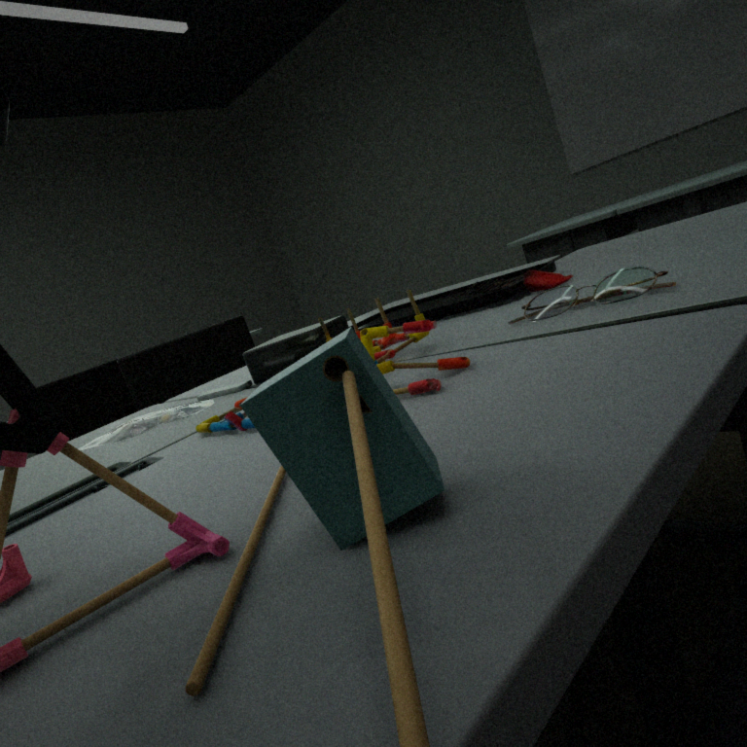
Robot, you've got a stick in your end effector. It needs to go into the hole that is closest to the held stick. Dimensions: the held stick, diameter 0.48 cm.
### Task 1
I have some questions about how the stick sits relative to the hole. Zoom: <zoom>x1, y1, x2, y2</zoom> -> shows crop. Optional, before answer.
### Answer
<zoom>280, 320, 380, 420</zoom>
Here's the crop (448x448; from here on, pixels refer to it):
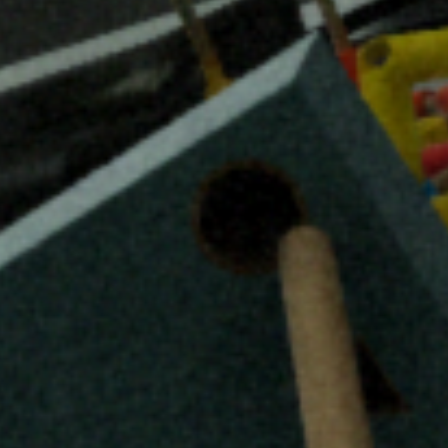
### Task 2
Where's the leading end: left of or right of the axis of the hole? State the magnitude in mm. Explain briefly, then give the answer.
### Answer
Leading end at (305, 249), hole at (249, 217)
Gap along the axis ≈ 0.6 mm
Pushed straight in, it lands at (305, 248)
Its miss has a component of 55.9 px right
Scale that way ≈ 11.79 px/mm
Offset = 55.9 / 11.79 = 4.7 mm
Final answer: 4.7 mm right
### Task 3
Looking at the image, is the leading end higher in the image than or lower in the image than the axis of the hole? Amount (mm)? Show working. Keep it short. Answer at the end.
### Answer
Leading end at (305, 249), hole at (249, 217)
Gap along the axis ≈ 0.6 mm
Pushed straight in, it lands at (305, 248)
Its miss has a component of 30.6 px down in the image
Scale that way ≈ 11.6 px/mm
Offset = 30.6 / 11.6 = 2.6 mm
Final answer: 2.6 mm lower
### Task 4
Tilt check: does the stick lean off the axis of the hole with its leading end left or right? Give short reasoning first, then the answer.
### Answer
Leading end at (305, 249)
30 mm back along its center line: (335, 422)
If it were straight, that would be at (280, 328)
The difference has a component of 54.1 px right
At about 13.57 px/mm, that's 54.1 / 13.57 = 4.0 mm
Its back end leans asin(4.0 / 30) = 8° that way, so its leading end points left
Final answer: left
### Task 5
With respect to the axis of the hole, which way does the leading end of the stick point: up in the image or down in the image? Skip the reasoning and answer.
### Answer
up
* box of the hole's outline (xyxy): [198, 168, 299, 267]
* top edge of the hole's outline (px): (248, 167)
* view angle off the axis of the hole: 11°
